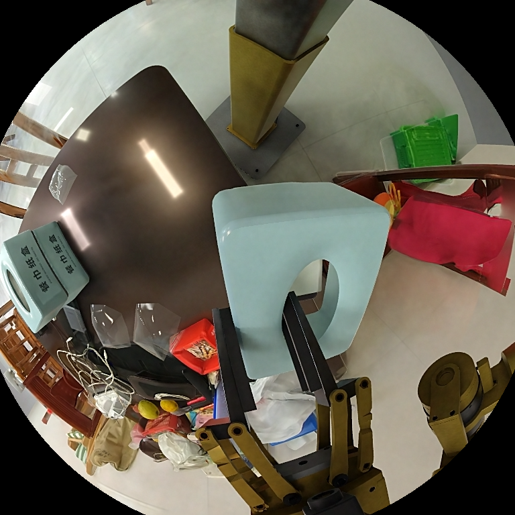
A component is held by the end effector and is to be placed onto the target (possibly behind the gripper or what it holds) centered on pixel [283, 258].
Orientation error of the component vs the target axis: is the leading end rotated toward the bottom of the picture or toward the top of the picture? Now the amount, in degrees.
Up, 9.5 deg
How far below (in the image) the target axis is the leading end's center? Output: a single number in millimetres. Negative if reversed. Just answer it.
3
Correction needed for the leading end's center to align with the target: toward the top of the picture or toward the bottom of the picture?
Up
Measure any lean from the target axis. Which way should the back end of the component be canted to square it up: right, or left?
It should be canted left.
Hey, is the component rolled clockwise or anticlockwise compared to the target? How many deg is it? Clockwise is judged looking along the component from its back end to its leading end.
Clockwise, 0.9 deg
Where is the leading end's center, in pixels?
[282, 267]
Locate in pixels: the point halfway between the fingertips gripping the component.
[254, 307]
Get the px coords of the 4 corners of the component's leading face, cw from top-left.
[210, 191], [338, 181], [322, 311], [236, 332]
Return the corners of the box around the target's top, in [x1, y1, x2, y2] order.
[233, 206, 322, 305]
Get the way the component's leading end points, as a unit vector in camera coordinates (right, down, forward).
[-0.22, -0.47, 0.85]
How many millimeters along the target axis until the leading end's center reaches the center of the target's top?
Hard to tell at this size: roughly 12 to 34 mm. A closer look would help.
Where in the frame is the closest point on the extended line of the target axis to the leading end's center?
[288, 264]
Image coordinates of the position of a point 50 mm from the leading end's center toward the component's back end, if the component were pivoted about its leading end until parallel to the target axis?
[297, 293]
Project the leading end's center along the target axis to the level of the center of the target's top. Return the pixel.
[278, 261]
